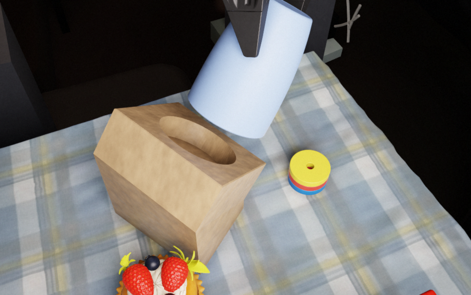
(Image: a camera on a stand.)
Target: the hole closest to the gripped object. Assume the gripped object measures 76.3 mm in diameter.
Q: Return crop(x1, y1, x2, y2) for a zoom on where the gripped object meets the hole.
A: crop(80, 0, 330, 250)
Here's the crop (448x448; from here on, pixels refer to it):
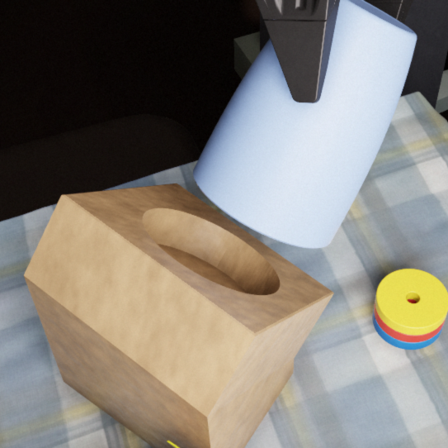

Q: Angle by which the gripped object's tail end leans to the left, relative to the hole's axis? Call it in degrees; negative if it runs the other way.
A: 1

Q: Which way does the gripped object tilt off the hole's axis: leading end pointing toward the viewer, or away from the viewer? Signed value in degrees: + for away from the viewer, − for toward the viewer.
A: 3

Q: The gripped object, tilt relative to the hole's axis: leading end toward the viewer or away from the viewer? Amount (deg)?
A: 3° away

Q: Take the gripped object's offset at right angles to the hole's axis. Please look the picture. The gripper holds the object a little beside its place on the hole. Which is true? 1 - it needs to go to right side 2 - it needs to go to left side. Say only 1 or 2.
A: 2

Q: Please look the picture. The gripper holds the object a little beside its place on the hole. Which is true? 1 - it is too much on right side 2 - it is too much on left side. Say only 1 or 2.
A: 1

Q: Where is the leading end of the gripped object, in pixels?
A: (262, 205)

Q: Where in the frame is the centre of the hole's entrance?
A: (212, 249)

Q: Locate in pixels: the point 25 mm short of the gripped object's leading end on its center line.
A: (286, 162)

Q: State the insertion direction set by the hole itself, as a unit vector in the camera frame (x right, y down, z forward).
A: [-0.48, 0.82, 0.31]

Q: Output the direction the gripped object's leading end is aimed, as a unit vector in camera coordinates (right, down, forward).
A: [-0.46, 0.81, 0.37]

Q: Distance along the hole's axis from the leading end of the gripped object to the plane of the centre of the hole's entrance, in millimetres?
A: 32.4 mm

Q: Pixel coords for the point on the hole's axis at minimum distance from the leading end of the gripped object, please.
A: (242, 195)

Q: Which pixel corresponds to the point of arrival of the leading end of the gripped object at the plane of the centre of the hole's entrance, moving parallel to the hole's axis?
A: (232, 259)

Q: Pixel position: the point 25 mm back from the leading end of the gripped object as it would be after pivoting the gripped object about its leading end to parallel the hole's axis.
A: (287, 161)
